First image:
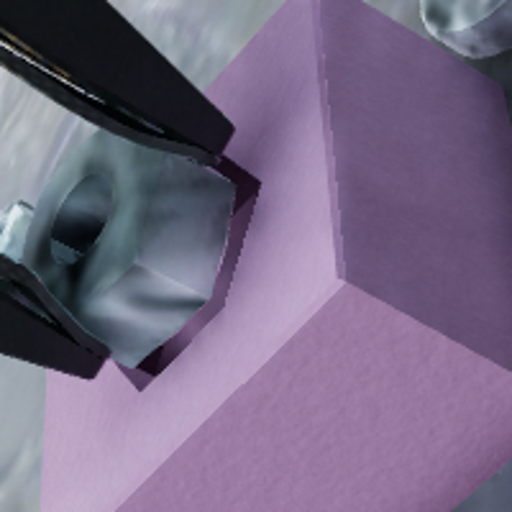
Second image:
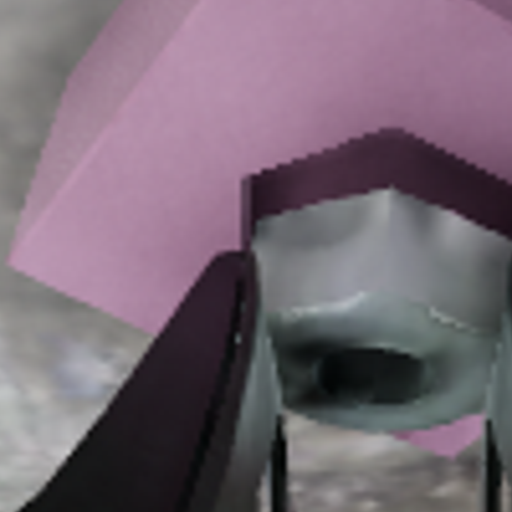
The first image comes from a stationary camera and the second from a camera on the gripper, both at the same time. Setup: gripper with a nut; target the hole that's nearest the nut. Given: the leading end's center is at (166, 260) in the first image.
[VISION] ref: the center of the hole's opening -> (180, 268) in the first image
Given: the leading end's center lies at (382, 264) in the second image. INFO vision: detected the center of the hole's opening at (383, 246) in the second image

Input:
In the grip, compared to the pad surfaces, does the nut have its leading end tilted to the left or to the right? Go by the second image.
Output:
right

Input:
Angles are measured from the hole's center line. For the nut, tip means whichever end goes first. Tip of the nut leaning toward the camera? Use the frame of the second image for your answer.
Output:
Yes

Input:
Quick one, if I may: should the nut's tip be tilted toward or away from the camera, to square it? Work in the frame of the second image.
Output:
Away
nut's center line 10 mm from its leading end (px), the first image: (80, 218)
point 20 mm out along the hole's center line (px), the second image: (370, 461)
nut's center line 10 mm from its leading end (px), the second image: (373, 377)
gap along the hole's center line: 1.6 mm
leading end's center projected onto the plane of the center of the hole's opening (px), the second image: (383, 248)
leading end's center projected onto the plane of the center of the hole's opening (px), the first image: (181, 268)
